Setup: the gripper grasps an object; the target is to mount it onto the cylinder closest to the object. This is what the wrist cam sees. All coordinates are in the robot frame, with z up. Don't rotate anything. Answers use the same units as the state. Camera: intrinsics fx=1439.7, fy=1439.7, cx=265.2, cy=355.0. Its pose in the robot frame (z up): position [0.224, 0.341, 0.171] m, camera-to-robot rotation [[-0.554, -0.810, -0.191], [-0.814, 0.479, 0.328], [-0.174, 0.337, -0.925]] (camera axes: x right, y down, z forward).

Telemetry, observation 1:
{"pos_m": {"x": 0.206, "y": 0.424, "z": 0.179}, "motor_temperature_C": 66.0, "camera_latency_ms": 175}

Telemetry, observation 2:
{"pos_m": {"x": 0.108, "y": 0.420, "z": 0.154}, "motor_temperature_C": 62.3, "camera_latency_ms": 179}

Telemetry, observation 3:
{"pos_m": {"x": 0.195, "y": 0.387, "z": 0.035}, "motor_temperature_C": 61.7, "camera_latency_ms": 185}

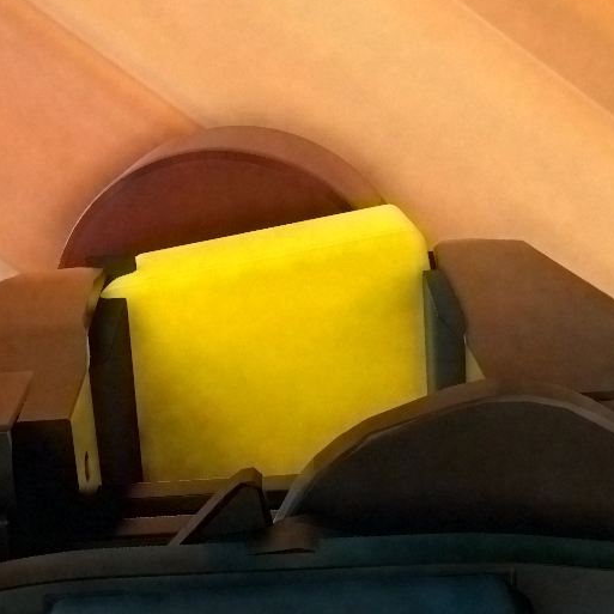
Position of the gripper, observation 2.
{"x": 0.108, "y": 0.420, "z": 0.154}
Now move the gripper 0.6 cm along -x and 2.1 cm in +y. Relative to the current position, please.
{"x": -0.006, "y": 0.021, "z": 0.000}
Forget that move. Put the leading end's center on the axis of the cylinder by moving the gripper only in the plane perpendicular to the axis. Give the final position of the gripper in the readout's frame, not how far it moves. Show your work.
Now at {"x": 0.195, "y": 0.387, "z": 0.035}
Move by {"x": 0.005, "y": 0.007, "z": 0.000}
x: 0.195 + 0.005 = 0.200
y: 0.387 + 0.007 = 0.394
z: 0.035 + 0.000 = 0.035
Final answer: {"x": 0.200, "y": 0.394, "z": 0.035}
